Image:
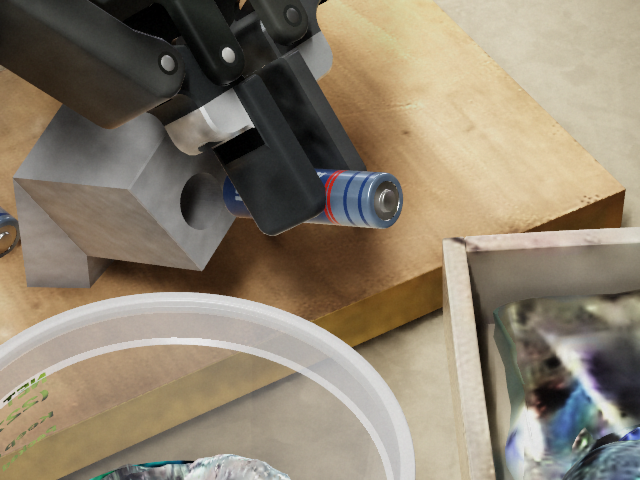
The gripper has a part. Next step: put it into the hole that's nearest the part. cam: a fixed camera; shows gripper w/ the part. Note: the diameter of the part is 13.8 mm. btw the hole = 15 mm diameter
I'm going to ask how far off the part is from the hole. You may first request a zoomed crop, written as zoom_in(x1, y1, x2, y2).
zoom_in(100, 40, 410, 350)
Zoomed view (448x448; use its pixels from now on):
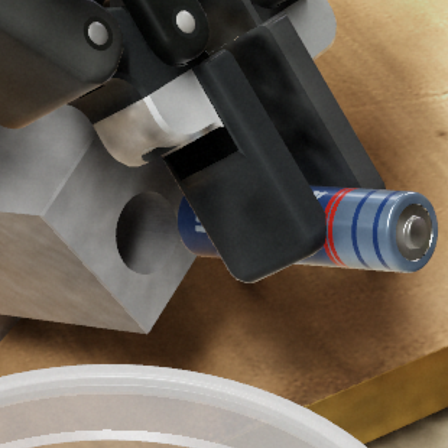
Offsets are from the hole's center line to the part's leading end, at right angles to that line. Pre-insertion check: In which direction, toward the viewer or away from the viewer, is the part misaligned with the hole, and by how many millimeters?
Away from the viewer, 3 mm
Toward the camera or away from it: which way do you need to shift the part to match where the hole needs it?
Toward
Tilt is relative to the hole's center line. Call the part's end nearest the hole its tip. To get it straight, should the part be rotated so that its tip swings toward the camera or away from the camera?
Away from the camera
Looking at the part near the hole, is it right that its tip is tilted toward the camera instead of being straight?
Yes
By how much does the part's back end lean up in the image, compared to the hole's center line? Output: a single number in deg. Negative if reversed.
1
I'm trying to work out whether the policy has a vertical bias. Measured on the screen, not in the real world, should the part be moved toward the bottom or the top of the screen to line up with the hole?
Bottom
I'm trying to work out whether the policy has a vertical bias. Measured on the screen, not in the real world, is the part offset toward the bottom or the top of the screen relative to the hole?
Top
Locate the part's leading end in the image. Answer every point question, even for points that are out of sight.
(202, 218)
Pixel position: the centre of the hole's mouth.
(147, 233)
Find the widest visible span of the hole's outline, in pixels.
83 px
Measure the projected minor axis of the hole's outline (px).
61 px
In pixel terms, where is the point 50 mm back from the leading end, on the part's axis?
(417, 232)
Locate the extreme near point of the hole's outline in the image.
(116, 230)
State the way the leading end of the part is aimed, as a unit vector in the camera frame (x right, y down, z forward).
[-0.75, -0.06, 0.66]
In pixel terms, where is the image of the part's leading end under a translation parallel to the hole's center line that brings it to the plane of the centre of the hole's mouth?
(162, 214)
